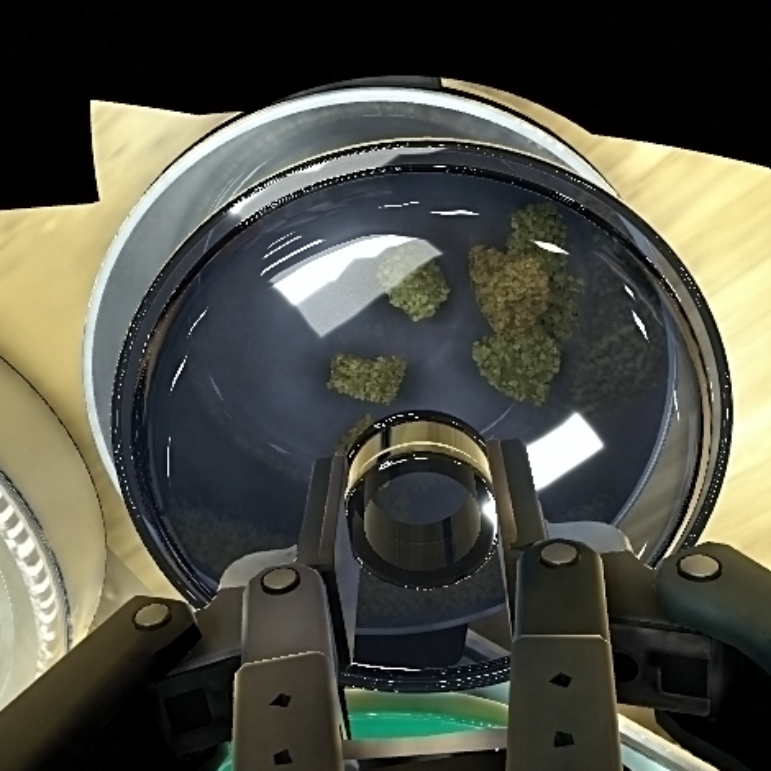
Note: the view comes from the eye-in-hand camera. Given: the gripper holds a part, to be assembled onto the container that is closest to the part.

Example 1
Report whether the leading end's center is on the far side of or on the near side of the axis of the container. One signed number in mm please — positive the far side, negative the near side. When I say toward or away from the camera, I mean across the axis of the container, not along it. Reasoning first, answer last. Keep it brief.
Leading end at (417, 450), container at (377, 400)
Gap along the axis ≈ 9.1 mm
Pushed straight on, it lands at (416, 429)
Its miss has a component of 31.1 px to the far side
Scale that way ≈ 4.27 px/mm
Offset = 31.1 / 4.27 = 7.3 mm
Final answer: 7.3
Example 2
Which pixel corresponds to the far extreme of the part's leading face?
(423, 686)
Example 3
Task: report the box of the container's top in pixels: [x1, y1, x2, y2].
[81, 88, 679, 636]
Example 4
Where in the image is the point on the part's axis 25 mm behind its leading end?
(421, 515)
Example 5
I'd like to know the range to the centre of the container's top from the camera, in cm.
20.2 cm
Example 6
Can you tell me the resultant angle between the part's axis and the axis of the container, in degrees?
0°
